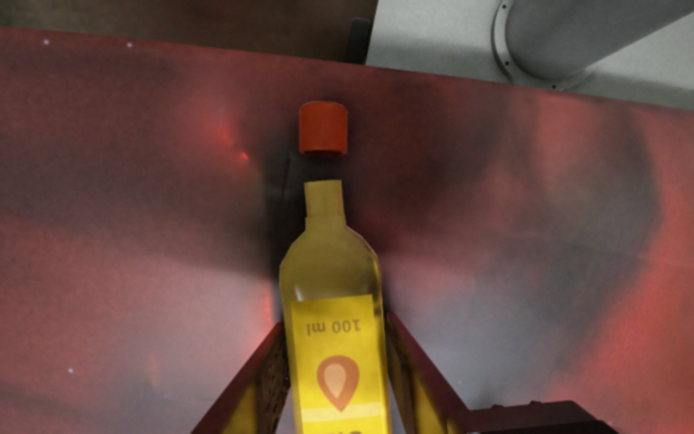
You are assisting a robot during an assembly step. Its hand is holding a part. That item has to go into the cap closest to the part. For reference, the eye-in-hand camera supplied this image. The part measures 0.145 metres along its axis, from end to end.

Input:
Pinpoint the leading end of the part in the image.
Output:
[322, 181]

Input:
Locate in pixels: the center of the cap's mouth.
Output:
[323, 153]

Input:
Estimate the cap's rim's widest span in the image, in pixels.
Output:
40 px

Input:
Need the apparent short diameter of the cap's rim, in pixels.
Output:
6 px

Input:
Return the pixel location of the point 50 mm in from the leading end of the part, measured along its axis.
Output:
[332, 295]

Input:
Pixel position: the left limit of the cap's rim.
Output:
[303, 152]

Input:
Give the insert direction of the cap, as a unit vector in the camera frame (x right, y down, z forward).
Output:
[0.01, -1.00, -0.07]

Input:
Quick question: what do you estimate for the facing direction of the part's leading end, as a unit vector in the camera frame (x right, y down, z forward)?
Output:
[-0.08, -0.99, -0.07]

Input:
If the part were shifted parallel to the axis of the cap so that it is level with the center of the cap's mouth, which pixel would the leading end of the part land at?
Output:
[322, 152]

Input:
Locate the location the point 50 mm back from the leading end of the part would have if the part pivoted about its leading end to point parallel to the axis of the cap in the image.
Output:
[322, 295]

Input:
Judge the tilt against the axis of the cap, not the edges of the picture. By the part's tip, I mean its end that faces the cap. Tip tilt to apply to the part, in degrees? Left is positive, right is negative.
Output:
-5°

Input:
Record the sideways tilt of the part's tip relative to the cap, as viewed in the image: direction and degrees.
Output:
Left, 5°

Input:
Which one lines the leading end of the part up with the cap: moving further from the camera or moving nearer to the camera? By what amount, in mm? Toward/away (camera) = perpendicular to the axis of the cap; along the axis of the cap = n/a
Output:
Unclear from this view: somewhere between 9.0 mm nearer and 4.0 mm further. A closer look or another angle would help.

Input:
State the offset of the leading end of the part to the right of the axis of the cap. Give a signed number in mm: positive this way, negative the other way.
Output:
-0.3

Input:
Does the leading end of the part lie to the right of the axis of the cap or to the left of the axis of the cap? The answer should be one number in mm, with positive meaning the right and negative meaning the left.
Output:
-0.3

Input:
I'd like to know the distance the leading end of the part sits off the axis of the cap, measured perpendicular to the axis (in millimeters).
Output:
2.2 mm
